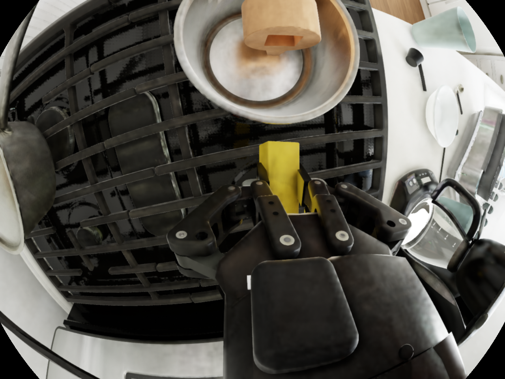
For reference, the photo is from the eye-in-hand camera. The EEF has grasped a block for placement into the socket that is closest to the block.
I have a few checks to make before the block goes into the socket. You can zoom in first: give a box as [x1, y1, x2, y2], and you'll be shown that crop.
[130, 0, 370, 240]
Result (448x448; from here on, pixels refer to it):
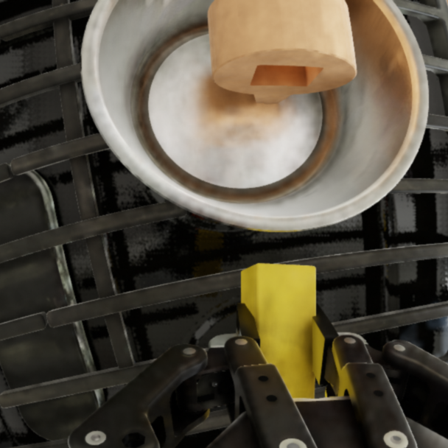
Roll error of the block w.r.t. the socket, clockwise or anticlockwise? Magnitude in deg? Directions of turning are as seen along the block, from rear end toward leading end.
Clockwise, 10 degrees
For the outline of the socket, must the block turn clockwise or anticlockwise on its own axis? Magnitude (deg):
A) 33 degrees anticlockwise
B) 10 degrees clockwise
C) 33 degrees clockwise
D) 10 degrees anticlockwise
D
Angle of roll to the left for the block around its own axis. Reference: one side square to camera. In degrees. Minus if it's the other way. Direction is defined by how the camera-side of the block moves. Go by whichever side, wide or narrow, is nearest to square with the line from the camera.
-20
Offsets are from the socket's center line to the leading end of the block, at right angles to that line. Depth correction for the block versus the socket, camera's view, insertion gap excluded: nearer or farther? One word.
farther
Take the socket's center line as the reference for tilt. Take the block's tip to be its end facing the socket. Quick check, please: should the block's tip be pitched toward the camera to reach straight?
Yes
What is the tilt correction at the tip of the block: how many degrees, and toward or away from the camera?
17° toward the camera
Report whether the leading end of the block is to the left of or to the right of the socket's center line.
Left
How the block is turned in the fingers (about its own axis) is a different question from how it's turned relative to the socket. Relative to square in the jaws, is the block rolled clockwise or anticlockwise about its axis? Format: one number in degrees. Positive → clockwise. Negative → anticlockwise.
10
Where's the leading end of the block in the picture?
x=276, y=267
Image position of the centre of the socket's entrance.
x=284, y=76
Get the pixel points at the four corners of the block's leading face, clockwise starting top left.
x=240, y=270, x=256, y=262, x=316, y=265, x=292, y=272
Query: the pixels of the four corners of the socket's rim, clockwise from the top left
x=257, y=65, x=324, y=67, x=307, y=86, x=249, y=85
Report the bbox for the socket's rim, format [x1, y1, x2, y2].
[249, 65, 324, 86]
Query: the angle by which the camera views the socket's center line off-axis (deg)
70 degrees
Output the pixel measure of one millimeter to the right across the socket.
2.1
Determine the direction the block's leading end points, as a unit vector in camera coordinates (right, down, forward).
[-0.01, -0.99, -0.11]
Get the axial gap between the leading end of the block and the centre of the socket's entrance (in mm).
94 mm
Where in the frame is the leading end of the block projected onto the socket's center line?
x=295, y=263
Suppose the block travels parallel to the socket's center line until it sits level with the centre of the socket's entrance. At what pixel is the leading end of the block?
x=264, y=68
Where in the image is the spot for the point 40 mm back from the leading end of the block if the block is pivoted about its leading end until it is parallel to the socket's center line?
x=278, y=348
